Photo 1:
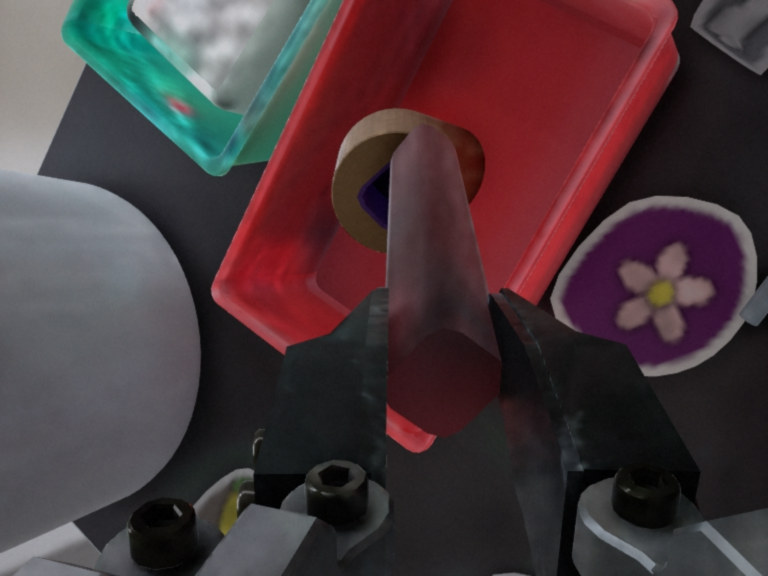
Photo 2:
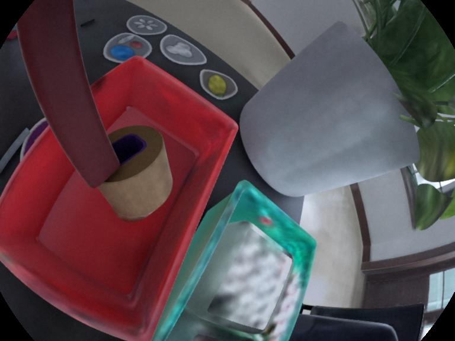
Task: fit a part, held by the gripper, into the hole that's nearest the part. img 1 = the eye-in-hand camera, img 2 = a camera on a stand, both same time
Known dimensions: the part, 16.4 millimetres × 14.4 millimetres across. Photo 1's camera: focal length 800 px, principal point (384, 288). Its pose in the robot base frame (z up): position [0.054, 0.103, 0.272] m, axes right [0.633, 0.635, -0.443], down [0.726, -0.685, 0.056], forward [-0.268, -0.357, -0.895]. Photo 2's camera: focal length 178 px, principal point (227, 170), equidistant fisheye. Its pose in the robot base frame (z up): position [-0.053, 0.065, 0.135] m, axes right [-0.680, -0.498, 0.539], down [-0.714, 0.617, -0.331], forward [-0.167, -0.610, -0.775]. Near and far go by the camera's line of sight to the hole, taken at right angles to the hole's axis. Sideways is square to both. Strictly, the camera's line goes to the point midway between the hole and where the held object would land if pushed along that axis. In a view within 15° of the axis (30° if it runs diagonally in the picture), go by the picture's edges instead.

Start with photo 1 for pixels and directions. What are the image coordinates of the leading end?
(423, 156)

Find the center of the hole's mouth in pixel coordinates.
(396, 195)

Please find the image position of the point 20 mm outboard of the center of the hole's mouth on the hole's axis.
(396, 221)

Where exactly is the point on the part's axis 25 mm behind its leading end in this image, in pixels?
(425, 183)

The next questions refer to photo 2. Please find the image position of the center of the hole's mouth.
(122, 149)

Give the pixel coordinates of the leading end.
(100, 169)

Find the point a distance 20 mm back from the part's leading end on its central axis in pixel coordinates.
(78, 130)

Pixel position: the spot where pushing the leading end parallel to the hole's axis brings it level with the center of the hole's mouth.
(100, 170)

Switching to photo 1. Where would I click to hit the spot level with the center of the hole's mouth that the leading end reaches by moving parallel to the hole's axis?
(423, 155)

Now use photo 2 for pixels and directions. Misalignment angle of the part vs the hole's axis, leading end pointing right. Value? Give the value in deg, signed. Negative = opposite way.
+1

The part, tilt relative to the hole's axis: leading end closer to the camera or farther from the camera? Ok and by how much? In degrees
1 degree farther

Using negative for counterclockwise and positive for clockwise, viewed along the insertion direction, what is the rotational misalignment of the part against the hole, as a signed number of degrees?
-8°

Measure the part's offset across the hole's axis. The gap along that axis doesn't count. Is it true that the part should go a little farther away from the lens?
Yes

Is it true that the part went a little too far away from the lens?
No

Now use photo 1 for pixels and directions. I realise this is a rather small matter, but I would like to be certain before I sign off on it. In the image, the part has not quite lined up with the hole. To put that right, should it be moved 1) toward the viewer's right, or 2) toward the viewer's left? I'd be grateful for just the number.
2
